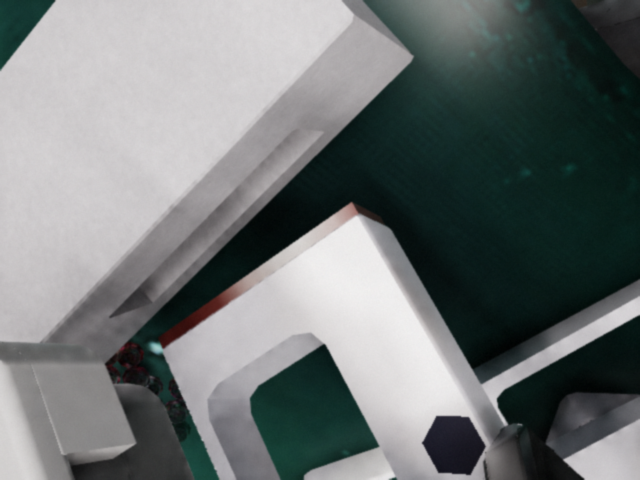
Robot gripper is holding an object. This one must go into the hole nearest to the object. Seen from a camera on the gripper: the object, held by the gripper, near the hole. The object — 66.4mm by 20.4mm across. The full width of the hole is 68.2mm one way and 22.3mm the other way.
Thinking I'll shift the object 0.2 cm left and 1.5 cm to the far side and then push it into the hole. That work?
Not yet. That move goes the wrong way. Swing the object's back end 13° right and 13° to the far side, pivoting on its leading end. Twist it 3° counterclockwise, as seen from its back end. Shift the object 0.2 cm left and 1.5 cm to the near side. Then slide it straight in.
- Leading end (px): (268, 277)
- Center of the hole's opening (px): (215, 225)
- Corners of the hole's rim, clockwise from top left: (294, 128), (324, 131), (152, 302), (106, 319)
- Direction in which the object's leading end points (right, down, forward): [-0.44, -0.82, 0.36]
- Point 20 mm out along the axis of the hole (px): (267, 286)
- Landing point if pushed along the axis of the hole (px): (229, 231)
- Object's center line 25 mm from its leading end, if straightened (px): (329, 349)
